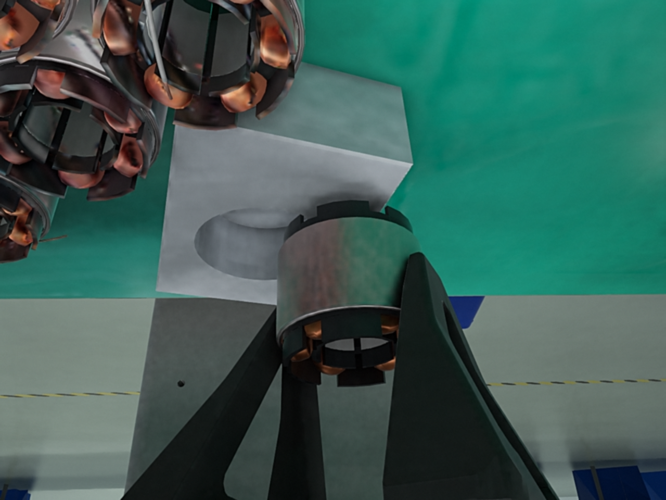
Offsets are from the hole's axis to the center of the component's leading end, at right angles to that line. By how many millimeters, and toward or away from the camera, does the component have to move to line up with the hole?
18.8 mm away from the camera.
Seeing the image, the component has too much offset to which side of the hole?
The right
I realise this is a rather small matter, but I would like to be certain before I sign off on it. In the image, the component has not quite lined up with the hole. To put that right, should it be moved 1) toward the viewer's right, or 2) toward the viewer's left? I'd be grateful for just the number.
2
